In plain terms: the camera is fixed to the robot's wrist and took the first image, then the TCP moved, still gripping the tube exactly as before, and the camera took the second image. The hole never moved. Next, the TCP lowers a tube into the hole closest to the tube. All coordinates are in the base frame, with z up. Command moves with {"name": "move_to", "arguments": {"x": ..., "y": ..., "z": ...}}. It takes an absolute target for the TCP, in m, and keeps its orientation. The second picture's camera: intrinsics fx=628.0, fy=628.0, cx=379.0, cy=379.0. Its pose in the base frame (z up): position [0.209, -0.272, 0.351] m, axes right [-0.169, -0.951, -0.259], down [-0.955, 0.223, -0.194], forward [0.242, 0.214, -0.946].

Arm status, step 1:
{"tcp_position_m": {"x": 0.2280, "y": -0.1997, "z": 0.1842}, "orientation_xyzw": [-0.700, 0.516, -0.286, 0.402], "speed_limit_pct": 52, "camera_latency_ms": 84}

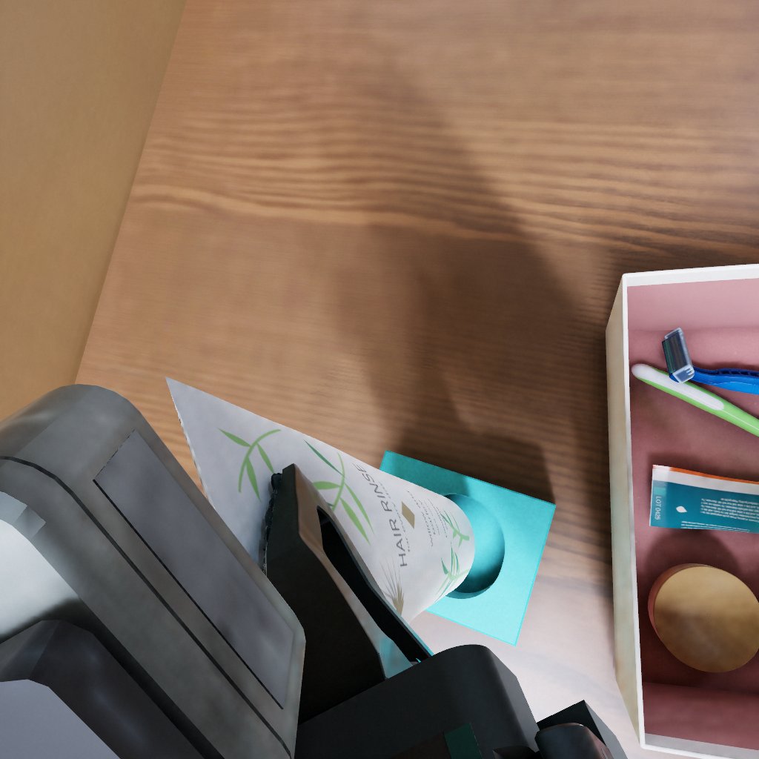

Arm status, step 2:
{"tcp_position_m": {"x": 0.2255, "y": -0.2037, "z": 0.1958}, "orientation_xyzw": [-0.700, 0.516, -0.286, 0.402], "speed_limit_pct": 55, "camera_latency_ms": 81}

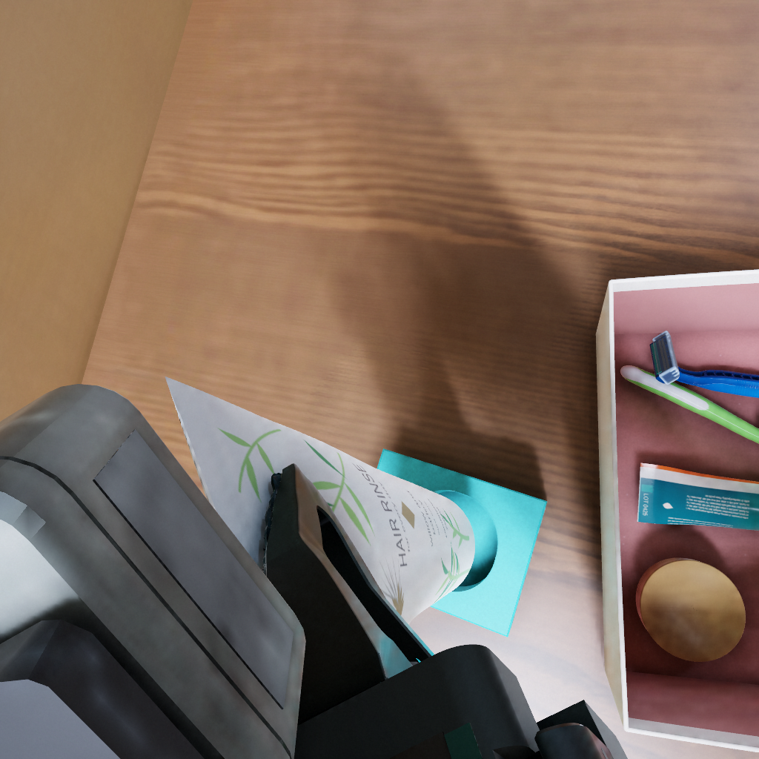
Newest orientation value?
[-0.700, 0.516, -0.286, 0.402]

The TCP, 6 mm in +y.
{"name": "move_to", "arguments": {"x": 0.2255, "y": -0.1977, "z": 0.1958}}
